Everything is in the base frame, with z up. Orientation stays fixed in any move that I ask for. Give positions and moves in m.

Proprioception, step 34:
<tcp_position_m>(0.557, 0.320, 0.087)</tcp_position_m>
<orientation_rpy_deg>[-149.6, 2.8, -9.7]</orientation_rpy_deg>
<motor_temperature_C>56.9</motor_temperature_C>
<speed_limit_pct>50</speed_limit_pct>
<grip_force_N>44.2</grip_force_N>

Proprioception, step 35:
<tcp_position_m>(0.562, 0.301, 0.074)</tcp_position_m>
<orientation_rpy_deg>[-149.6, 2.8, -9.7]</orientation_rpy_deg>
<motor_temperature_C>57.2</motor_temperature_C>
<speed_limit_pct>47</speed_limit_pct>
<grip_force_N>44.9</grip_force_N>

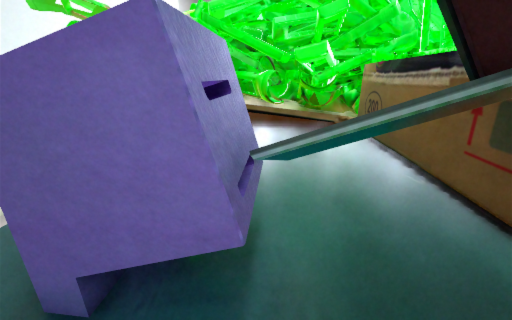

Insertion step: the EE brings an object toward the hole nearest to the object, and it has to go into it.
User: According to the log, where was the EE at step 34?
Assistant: (0.557, 0.320, 0.087)
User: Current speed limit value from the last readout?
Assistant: 47%
